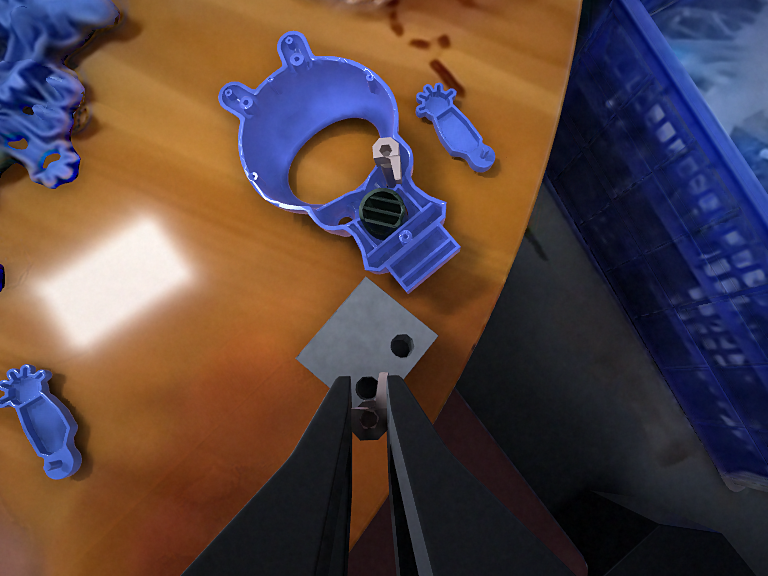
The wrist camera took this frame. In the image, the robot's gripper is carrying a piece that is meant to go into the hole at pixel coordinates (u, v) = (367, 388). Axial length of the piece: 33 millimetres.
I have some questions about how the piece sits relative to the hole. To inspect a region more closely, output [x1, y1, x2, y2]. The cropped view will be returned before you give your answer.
[280, 360, 410, 490]
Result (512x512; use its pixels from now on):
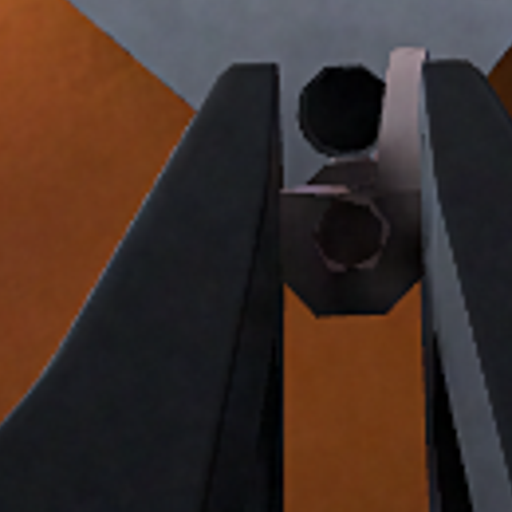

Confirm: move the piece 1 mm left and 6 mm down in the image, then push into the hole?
No. That move goes the wrong way. Move the piece 1 mm left and 6 mm up in the image. Then guide it straight in.

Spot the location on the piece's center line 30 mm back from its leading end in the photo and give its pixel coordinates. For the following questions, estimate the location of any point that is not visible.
(351, 213)

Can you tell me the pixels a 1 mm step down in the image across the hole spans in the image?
13.1

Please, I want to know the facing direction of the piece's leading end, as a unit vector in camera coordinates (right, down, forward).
[-0.03, 0.23, 0.97]

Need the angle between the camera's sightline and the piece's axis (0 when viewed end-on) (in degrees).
2°

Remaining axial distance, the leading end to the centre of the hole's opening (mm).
Can't tell exactly from nearly end-on: probably 0 to 12 mm. A look from the side would settle it.

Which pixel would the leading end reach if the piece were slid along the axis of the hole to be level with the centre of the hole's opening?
(352, 194)
